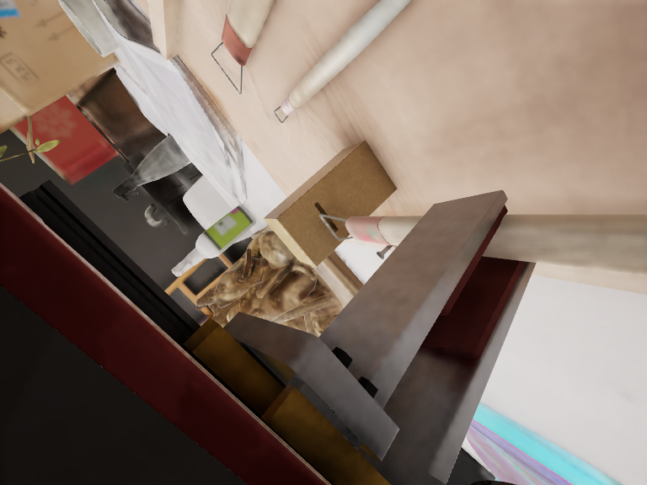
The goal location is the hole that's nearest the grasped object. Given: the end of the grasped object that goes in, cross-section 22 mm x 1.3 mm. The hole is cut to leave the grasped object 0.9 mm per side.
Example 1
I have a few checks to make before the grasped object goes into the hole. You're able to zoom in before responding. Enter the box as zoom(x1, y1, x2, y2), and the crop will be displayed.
zoom(300, 190, 410, 300)
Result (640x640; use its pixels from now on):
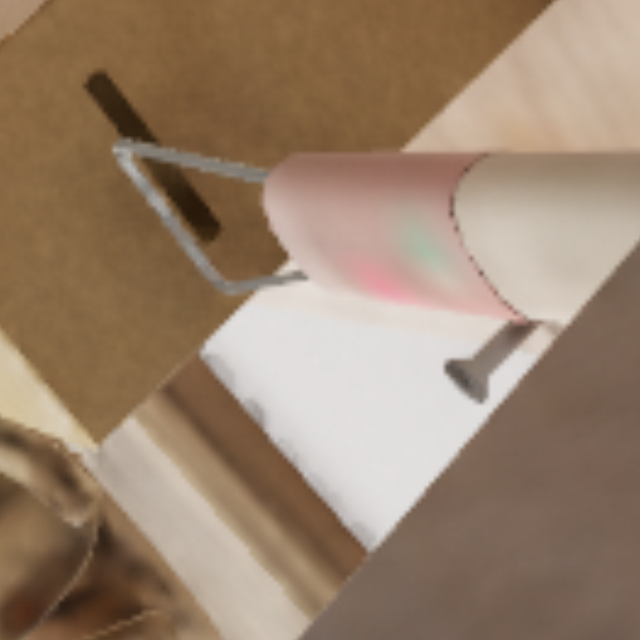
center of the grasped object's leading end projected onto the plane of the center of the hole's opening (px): (158, 217)
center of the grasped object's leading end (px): (165, 217)
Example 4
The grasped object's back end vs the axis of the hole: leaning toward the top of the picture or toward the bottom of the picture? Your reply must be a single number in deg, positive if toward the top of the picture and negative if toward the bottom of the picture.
0
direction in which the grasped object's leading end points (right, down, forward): [-0.41, -0.07, 0.91]
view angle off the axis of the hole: 24 degrees
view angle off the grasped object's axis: 25 degrees
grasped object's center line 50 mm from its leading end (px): (406, 231)
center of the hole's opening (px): (154, 158)
